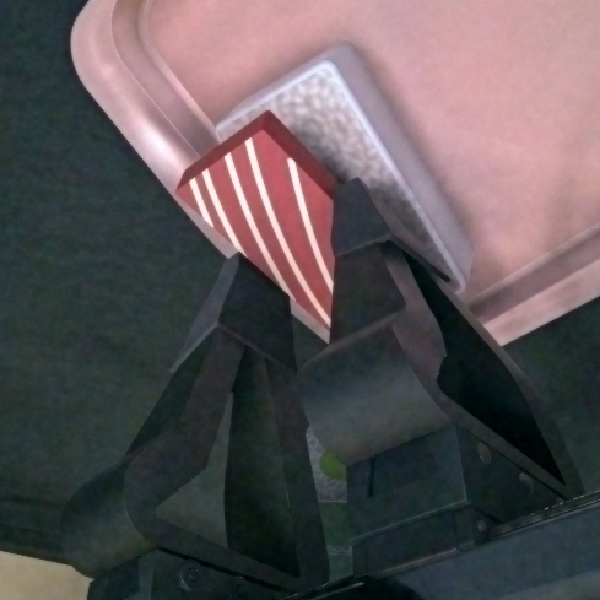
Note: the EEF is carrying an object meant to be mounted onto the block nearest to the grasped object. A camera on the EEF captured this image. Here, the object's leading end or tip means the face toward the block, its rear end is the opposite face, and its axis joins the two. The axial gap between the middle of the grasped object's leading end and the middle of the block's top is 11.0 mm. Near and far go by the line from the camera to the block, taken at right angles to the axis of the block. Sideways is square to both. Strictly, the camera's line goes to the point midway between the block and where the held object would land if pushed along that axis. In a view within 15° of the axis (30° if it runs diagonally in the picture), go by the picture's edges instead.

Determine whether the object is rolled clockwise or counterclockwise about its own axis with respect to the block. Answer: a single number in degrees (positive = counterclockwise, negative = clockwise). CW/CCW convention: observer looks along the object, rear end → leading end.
6

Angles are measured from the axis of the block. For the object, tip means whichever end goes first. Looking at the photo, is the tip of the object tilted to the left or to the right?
To the left.

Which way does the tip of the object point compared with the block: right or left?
Left

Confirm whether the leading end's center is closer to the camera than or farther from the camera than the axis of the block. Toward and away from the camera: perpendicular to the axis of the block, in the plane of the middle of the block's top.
Farther

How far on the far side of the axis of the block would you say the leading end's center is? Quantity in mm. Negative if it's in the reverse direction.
2.7

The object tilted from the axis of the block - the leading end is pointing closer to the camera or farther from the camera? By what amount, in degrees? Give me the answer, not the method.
Closer, 4°

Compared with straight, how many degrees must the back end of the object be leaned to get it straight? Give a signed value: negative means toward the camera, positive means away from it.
-4°

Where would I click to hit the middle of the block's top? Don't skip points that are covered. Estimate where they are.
[340, 212]

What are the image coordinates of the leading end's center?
[326, 240]

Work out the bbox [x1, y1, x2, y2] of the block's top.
[210, 60, 468, 337]

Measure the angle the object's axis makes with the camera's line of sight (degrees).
38°

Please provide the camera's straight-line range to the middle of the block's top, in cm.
19.7 cm

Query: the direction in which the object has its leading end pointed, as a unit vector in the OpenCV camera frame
[0.07, -0.62, 0.78]

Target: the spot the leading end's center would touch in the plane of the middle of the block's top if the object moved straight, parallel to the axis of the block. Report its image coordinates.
[337, 220]
